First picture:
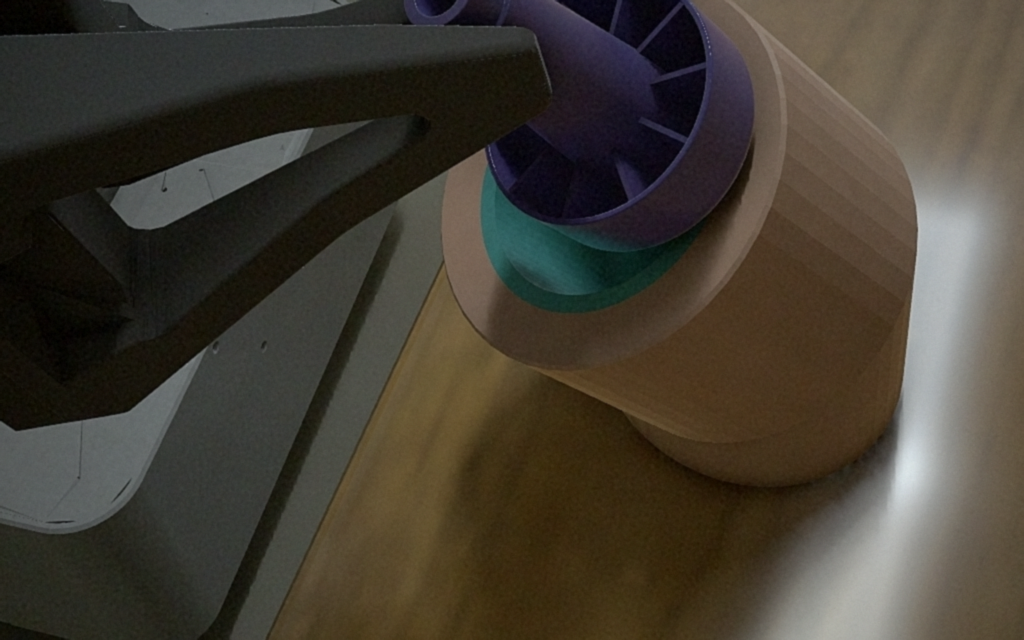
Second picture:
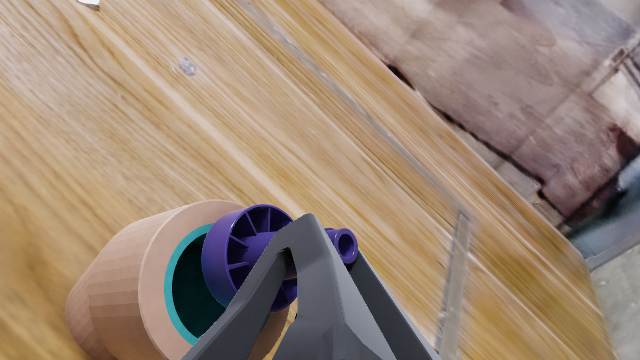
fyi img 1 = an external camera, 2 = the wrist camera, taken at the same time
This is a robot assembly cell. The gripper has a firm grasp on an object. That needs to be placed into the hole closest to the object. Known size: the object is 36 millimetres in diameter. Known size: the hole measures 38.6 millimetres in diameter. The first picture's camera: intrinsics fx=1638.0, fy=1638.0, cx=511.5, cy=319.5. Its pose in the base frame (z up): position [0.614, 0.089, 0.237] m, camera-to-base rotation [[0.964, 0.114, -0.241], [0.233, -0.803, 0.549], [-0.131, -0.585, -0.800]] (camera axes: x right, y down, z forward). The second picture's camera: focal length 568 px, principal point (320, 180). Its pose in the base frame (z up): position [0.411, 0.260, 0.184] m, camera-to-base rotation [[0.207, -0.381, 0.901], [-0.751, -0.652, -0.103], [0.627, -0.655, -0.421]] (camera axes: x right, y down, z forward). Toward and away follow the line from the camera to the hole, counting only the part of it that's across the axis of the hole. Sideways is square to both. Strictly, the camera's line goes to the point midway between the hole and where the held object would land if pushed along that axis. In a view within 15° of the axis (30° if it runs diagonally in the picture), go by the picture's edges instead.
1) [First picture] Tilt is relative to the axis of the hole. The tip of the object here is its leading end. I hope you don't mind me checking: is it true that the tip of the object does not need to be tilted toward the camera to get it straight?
No
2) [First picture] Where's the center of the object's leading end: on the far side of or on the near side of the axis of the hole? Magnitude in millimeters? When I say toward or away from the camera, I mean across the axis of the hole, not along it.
near side, 6.5 mm
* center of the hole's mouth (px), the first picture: (599, 169)
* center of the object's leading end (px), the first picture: (649, 137)
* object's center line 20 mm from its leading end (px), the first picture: (574, 84)
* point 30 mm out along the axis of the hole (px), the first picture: (470, 85)
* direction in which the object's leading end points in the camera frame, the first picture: [0.56, 0.27, 0.78]
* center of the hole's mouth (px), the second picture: (223, 286)
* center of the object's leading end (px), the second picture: (240, 261)
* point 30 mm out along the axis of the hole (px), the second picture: (276, 281)
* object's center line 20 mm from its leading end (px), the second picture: (278, 256)
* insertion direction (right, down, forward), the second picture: [-0.66, 0.19, 0.72]
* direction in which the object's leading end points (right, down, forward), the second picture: [-0.72, 0.19, 0.67]
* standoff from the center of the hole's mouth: 2.0 mm
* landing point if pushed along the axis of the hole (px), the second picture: (236, 262)
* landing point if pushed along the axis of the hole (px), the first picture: (657, 143)
